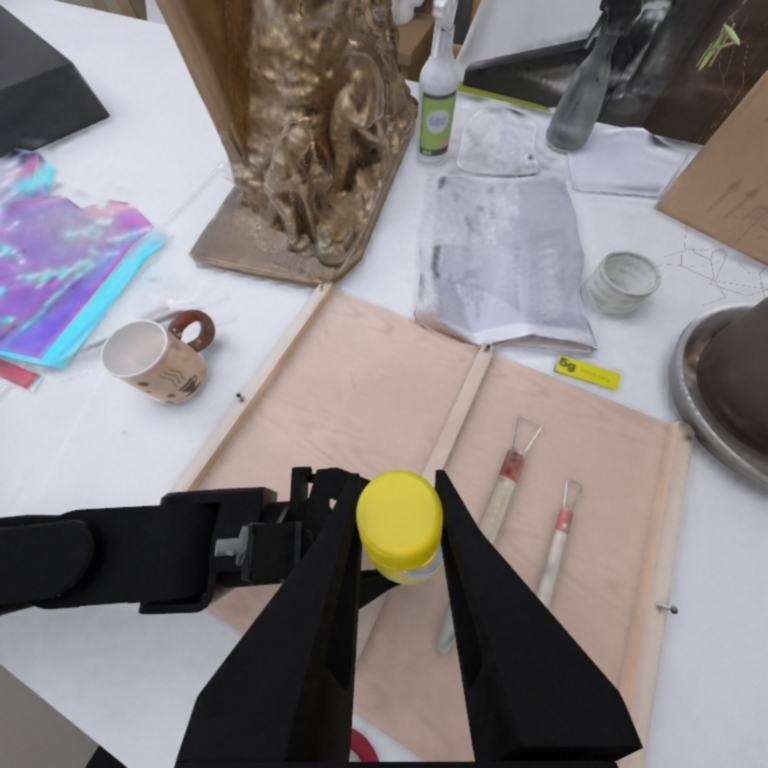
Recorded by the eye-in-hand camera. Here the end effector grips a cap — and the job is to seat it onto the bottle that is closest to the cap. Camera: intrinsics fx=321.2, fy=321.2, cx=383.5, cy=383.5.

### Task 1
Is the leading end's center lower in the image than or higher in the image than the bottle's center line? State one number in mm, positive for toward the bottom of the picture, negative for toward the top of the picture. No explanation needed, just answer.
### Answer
-8.5
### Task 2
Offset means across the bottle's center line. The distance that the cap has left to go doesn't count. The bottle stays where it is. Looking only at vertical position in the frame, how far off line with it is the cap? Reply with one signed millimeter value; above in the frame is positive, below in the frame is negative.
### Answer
+8.5 mm
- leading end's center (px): (400, 525)
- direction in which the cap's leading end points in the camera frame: [0.07, 0.65, 0.76]
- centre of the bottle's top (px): (416, 544)
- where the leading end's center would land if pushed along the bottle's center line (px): (399, 524)
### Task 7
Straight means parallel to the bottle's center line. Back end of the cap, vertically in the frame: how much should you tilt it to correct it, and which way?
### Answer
18°, down
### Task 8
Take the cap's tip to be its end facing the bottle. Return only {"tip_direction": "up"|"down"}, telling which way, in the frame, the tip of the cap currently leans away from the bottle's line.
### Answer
{"tip_direction": "down"}
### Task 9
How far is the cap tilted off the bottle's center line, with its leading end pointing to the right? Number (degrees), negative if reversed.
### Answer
2
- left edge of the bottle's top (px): (388, 544)
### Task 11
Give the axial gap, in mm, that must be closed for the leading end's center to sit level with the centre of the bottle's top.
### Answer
Unclear when looking along the axis: roughly 24 to 41 mm. A side view would help.
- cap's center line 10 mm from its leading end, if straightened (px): (400, 526)
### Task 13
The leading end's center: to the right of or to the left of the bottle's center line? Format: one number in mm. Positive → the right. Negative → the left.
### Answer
-7.6
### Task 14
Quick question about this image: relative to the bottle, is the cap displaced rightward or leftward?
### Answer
It's displaced leftward.
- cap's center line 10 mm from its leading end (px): (399, 516)
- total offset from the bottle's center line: 11.4 mm
